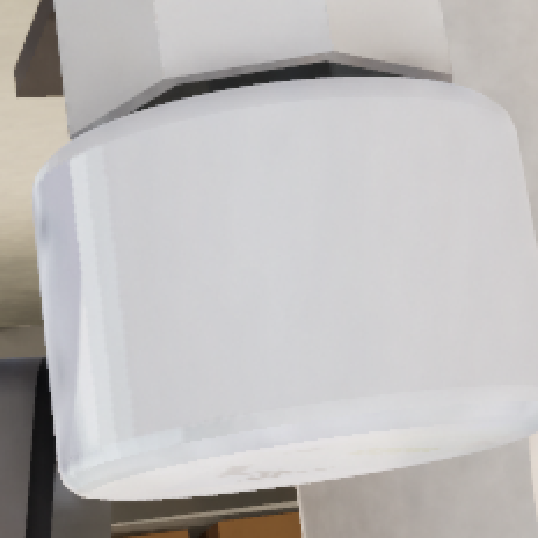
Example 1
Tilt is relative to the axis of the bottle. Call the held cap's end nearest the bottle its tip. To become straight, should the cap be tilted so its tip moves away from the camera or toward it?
It should be tilted so its tip moves away from the camera.
